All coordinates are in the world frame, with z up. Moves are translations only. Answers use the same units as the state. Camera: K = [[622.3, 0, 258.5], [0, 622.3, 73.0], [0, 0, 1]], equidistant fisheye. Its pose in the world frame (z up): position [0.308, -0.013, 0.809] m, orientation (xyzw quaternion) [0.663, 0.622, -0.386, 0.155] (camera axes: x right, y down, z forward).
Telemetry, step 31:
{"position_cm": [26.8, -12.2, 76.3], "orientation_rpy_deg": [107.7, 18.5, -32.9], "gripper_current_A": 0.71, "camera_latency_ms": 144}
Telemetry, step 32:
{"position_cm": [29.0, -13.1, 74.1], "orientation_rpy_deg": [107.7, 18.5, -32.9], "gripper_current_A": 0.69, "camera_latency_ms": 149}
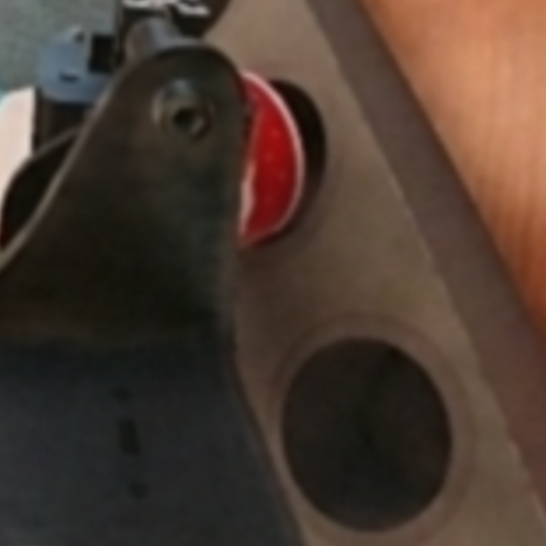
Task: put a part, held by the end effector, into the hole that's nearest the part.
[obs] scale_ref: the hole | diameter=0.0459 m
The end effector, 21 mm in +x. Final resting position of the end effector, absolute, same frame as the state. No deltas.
[31.1, -13.1, 74.1]
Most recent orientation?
[107.7, 18.5, -32.9]
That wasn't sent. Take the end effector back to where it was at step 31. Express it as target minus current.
[-2.2, 0.9, 2.2]
